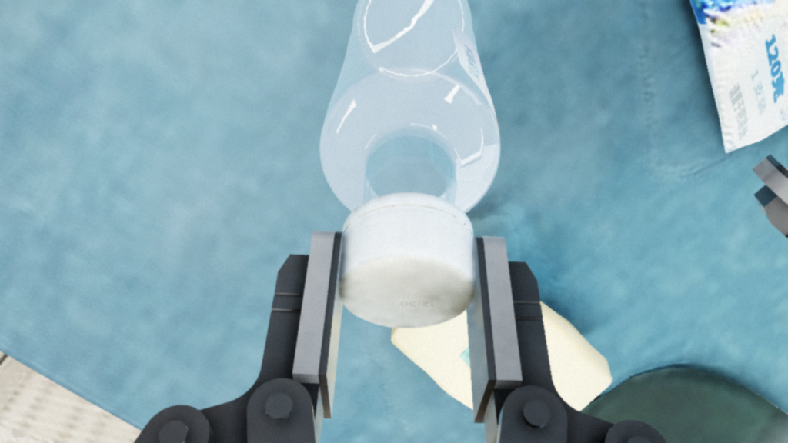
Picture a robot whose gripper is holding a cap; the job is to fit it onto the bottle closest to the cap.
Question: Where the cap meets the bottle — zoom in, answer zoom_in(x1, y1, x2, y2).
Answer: zoom_in(300, 130, 520, 350)
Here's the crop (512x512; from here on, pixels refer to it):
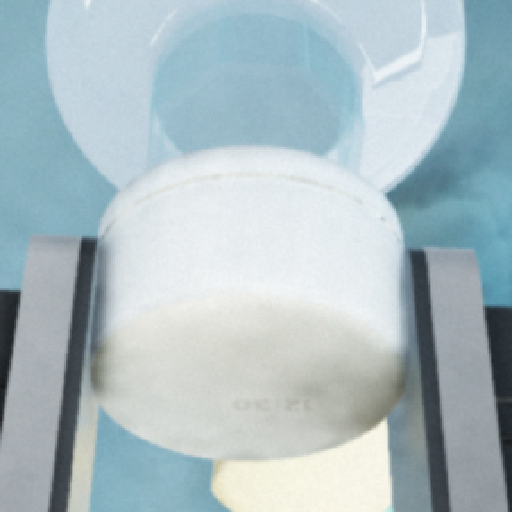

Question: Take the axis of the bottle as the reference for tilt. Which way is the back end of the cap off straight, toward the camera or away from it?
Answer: Away from the camera, by 20.8°.

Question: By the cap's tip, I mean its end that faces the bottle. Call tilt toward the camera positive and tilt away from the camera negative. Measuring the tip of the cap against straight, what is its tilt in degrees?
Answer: +20.8°

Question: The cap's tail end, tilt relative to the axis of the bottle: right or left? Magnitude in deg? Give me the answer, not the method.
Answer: 0.1 degrees left

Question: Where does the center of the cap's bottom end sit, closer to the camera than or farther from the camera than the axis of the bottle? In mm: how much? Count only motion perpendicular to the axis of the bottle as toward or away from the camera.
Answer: 0.7 mm closer
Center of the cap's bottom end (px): (250, 242)
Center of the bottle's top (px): (253, 160)
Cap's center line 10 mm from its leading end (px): (249, 321)
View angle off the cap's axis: 52.9 degrees
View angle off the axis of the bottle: 29.0 degrees
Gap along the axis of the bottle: 18.8 mm
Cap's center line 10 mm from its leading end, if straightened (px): (249, 295)
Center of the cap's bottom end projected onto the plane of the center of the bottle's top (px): (250, 154)
